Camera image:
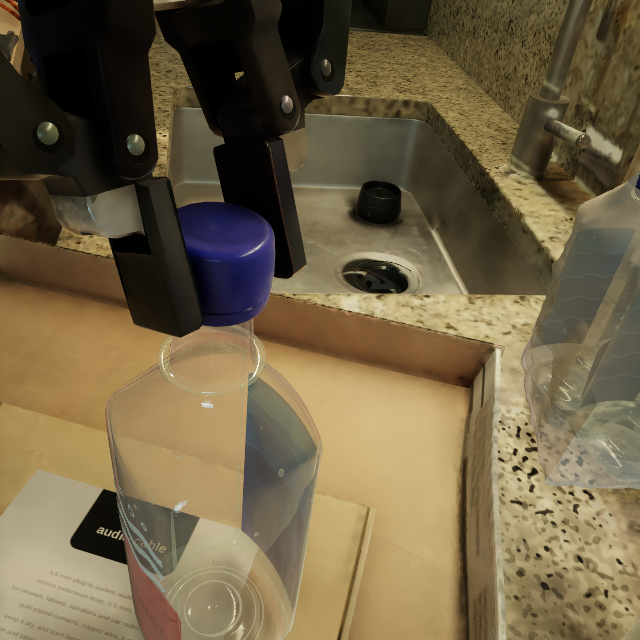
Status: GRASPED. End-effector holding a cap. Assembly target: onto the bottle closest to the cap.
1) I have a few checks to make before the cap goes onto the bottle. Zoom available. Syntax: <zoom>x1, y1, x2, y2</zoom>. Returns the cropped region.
<zoom>110, 190, 290, 370</zoom>
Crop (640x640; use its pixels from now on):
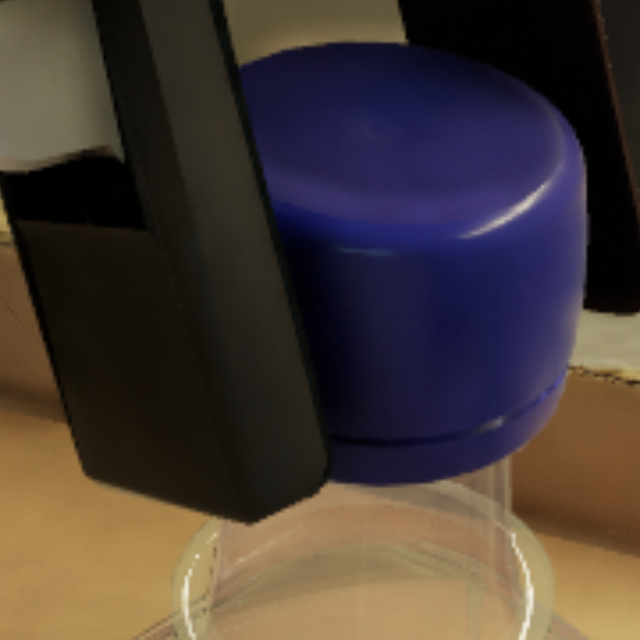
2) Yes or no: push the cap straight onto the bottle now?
No. Tilt the cap's back end 3 degrees left, pivoting on its leading end. Then slide it straight on.
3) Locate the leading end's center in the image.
(372, 370)
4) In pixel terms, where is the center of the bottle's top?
(365, 415)
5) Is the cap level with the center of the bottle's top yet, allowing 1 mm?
No
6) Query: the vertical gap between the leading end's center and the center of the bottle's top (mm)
4.7 mm
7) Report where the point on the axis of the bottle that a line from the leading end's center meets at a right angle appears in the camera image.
(365, 367)
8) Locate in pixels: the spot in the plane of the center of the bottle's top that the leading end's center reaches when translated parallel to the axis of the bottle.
(372, 418)
